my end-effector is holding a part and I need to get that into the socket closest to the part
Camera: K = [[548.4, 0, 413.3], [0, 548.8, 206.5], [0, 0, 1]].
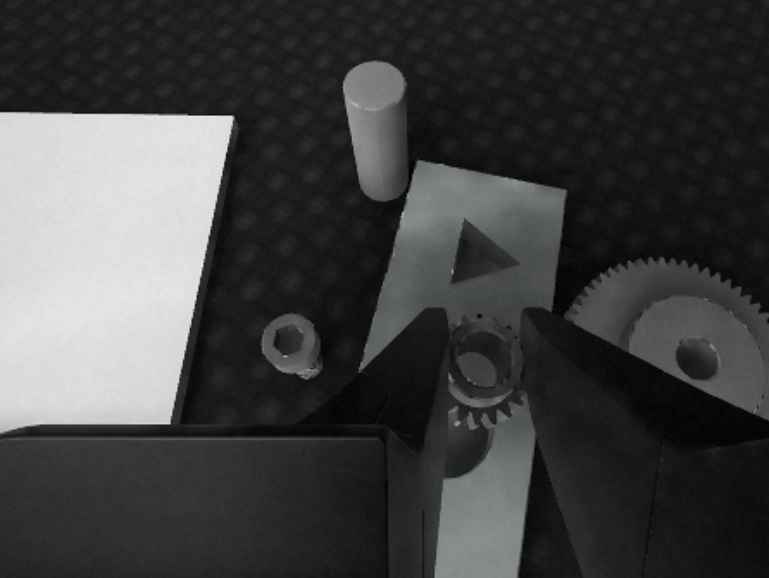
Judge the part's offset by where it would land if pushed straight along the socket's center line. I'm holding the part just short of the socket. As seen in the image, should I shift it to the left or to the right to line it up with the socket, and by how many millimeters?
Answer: To the left, 6 mm

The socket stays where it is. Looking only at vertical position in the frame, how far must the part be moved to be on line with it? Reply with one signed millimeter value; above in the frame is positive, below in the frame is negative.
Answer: -9 mm

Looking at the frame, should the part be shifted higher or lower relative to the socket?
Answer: Lower
